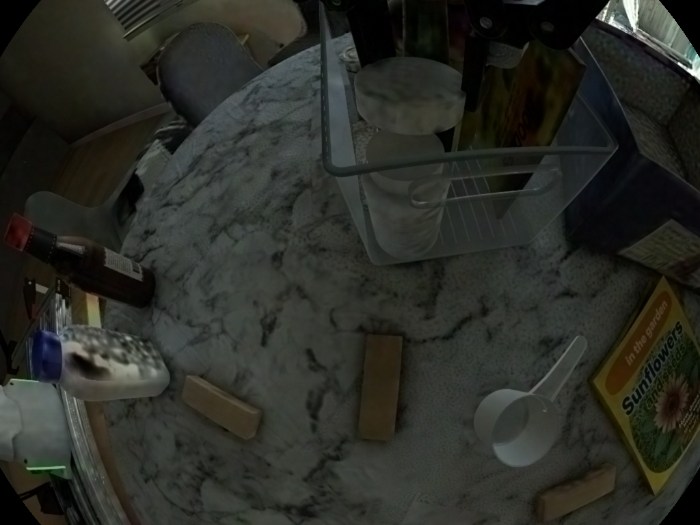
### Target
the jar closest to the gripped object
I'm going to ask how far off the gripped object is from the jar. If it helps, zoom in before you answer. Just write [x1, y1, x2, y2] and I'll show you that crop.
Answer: [320, 40, 520, 240]
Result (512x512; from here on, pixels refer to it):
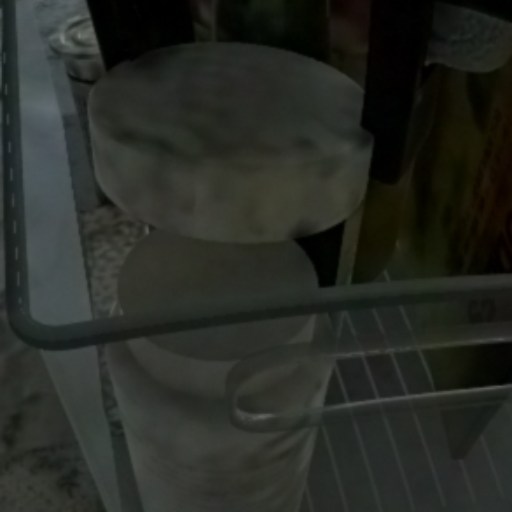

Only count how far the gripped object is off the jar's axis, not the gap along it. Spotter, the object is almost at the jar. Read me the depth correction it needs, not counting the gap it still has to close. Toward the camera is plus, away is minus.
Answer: +2.3 mm

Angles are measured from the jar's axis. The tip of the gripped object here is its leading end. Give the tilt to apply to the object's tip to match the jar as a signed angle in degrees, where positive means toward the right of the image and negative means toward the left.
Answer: +3°

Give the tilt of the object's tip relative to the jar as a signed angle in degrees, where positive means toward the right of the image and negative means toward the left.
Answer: -3°

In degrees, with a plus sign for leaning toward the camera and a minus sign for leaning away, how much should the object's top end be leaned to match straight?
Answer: +5°

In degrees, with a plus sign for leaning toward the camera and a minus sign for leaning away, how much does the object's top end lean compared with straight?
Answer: -5°
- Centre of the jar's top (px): (217, 280)
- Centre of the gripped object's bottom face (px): (231, 162)
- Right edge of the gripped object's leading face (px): (364, 172)
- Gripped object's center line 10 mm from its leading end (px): (232, 113)
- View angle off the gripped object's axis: 57°
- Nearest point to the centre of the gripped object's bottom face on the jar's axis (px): (211, 170)
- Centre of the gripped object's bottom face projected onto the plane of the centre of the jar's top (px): (233, 272)
